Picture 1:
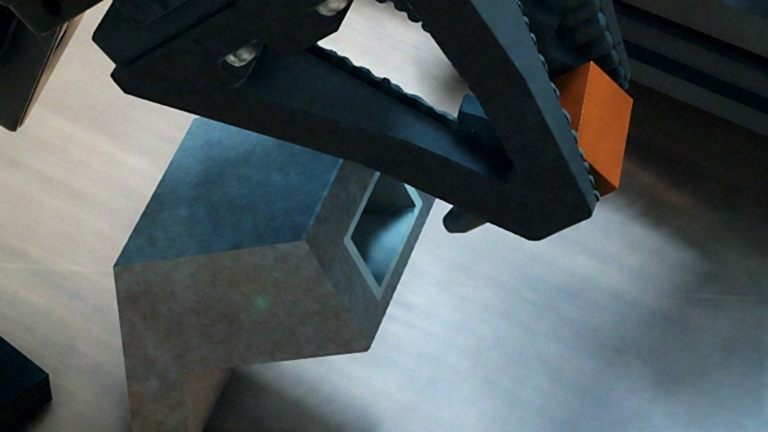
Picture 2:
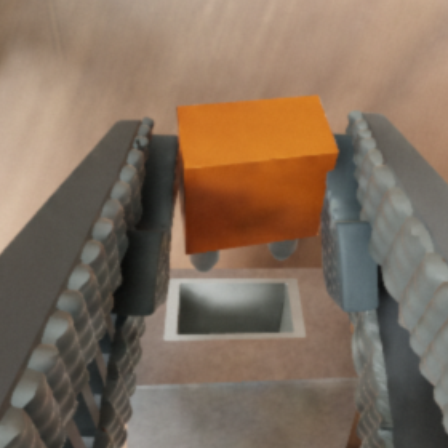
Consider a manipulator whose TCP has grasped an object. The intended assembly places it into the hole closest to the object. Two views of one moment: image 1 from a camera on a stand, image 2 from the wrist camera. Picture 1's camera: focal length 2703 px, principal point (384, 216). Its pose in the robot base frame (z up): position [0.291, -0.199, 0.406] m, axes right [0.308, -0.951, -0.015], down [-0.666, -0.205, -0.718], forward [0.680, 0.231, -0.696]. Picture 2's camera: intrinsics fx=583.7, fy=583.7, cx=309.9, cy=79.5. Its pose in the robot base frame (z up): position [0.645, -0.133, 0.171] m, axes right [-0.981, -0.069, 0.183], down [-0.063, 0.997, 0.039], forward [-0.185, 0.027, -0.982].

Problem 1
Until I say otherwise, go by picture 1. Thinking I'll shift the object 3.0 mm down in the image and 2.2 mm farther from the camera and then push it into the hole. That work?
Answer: No. Tilt the object's rear end 14 degrees down in the image and 8 degrees farther from the camera, pivoting on its leading end. Turn it 8 degrees clockwise, as seen from its rear end. Then make that move, and push it straight in.
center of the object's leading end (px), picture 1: (454, 195)
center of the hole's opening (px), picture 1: (384, 221)
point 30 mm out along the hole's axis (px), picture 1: (524, 201)
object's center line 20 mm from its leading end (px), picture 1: (536, 156)
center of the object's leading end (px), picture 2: (243, 258)
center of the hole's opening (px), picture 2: (235, 307)
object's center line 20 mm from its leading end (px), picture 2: (249, 194)
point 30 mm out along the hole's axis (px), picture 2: (249, 189)
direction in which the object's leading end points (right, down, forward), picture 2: [-0.13, 0.73, 0.67]
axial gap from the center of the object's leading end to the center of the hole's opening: 16.9 mm
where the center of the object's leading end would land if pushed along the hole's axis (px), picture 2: (235, 322)
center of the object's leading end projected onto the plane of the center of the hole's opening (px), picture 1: (375, 206)
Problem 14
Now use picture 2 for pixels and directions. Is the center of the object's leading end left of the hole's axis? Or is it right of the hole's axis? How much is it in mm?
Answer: 0.4 mm right
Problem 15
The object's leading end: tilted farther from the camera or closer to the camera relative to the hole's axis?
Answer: farther
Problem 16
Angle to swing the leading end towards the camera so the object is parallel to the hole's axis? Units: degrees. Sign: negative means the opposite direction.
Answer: 16
